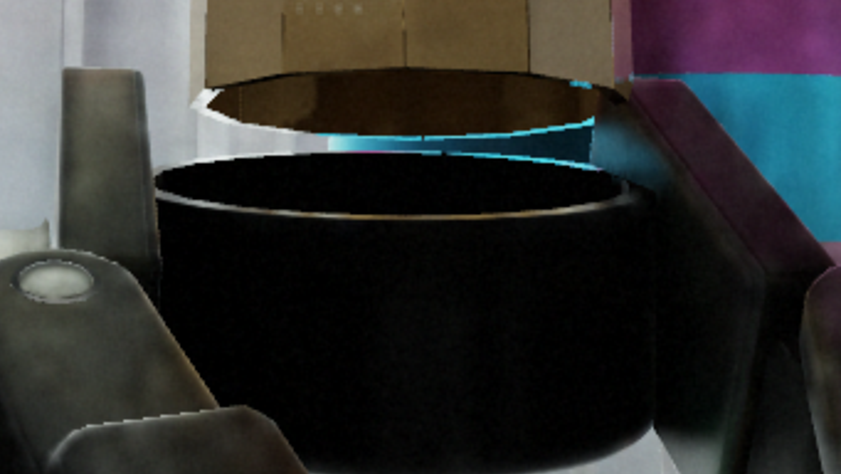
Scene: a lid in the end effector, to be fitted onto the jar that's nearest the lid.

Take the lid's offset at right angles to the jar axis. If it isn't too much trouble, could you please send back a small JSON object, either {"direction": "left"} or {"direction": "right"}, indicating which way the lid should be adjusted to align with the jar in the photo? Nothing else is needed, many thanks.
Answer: {"direction": "right"}
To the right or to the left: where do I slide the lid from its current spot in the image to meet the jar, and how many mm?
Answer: To the right, 2.0 mm
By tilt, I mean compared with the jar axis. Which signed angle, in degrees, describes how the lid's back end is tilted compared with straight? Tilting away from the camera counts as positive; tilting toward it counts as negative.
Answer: +14°
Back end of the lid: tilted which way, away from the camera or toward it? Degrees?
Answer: Away from the camera, 14°
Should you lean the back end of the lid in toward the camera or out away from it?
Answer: toward
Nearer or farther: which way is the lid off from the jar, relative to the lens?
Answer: Nearer
